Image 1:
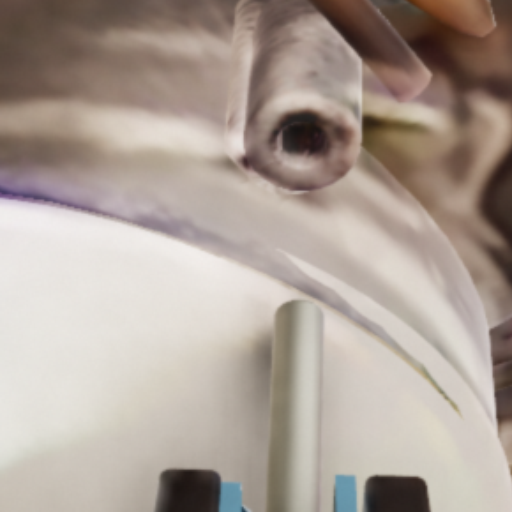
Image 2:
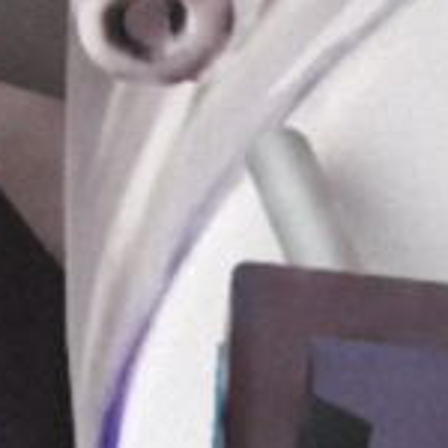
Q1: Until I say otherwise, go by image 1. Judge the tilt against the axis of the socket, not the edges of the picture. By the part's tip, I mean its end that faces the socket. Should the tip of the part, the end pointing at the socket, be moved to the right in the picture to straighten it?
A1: Yes

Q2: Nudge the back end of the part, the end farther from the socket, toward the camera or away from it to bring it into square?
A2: Toward the camera

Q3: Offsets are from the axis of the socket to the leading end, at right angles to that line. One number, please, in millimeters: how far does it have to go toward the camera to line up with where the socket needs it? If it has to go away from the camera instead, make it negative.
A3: +8.5 mm

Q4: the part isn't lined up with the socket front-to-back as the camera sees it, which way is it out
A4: back, away from the camera

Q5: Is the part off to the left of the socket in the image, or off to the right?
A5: It's off to the right.
